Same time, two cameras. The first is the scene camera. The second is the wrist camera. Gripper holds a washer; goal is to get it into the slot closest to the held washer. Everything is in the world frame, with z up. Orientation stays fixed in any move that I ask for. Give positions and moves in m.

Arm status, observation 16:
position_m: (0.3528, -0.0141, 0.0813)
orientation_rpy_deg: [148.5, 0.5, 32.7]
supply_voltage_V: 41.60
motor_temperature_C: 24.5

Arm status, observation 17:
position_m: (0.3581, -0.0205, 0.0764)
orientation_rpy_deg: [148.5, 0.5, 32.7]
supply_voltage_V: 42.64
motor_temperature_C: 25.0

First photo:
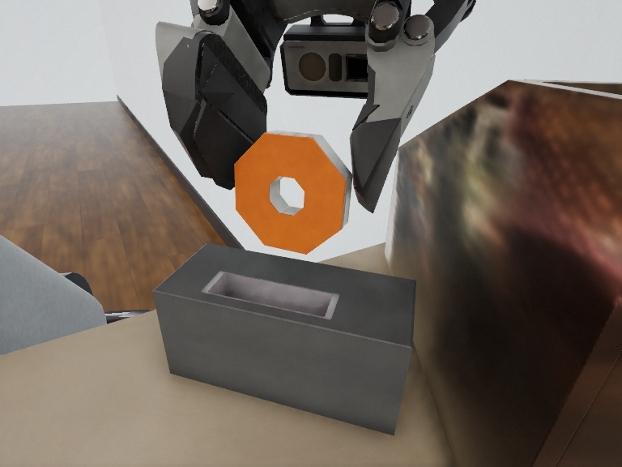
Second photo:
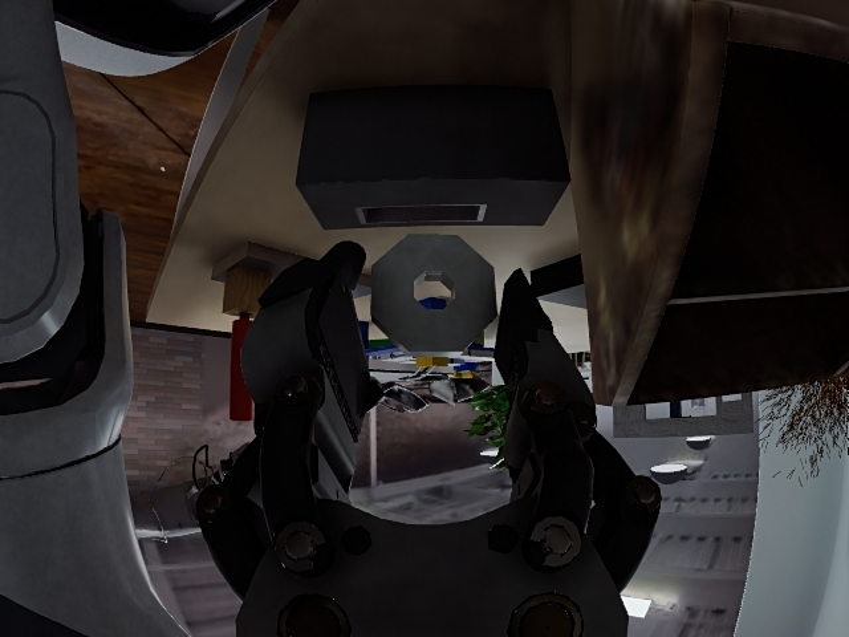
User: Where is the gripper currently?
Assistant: (0.3581, -0.0205, 0.0764)
